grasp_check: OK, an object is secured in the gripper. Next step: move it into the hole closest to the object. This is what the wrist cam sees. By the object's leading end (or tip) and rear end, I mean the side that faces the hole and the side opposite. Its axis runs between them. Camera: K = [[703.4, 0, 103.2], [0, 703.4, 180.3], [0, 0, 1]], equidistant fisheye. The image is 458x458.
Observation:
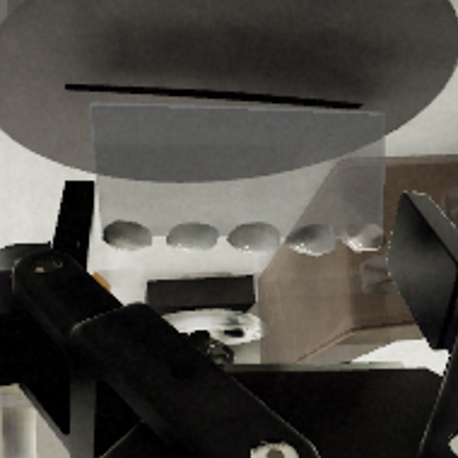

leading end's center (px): [247, 106]
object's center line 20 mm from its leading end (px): [254, 188]
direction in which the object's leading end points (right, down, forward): [-0.02, -0.97, 0.23]
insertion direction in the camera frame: [-0.03, -0.93, 0.37]
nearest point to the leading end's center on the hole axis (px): [225, 109]
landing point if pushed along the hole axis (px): [245, 92]
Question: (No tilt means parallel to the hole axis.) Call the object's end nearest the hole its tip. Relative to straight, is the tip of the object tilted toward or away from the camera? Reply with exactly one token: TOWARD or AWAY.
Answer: TOWARD
